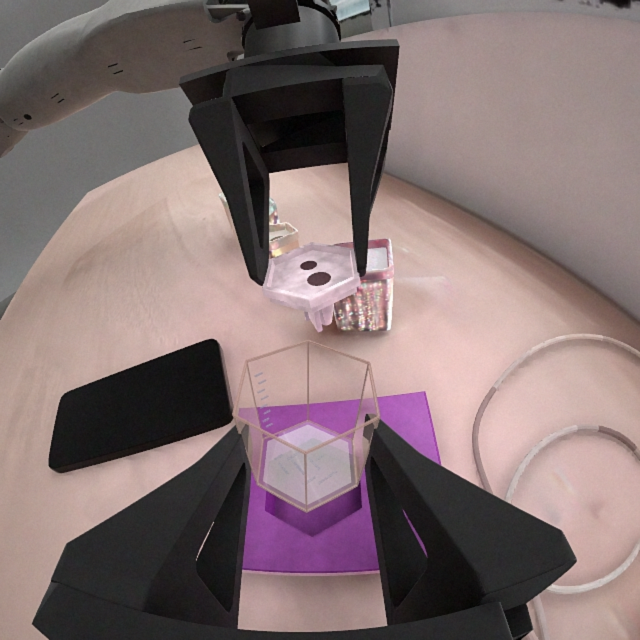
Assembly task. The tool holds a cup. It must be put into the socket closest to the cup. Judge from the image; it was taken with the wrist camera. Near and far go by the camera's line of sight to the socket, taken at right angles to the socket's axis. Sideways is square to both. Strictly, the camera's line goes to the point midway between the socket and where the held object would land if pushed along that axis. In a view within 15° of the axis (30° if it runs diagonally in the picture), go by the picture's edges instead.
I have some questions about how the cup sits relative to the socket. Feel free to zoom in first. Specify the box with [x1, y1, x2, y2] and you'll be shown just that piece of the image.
[200, 320, 460, 580]
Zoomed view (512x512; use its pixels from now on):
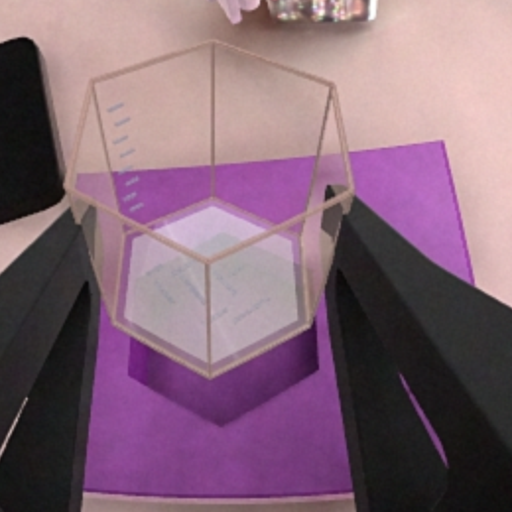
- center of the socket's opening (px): (221, 324)
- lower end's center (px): (211, 281)
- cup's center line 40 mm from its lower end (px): (210, 147)
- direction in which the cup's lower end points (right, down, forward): [-0.02, 0.83, 0.55]
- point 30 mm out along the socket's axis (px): (191, 270)
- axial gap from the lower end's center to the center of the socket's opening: 11.9 mm
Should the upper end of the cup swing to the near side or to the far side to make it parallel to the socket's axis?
near side
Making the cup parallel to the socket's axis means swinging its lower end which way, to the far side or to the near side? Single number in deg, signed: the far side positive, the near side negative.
4
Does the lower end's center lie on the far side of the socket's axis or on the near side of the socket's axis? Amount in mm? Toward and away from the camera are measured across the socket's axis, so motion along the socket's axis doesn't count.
far side, 4.7 mm
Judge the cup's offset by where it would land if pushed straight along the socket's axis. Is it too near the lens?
No
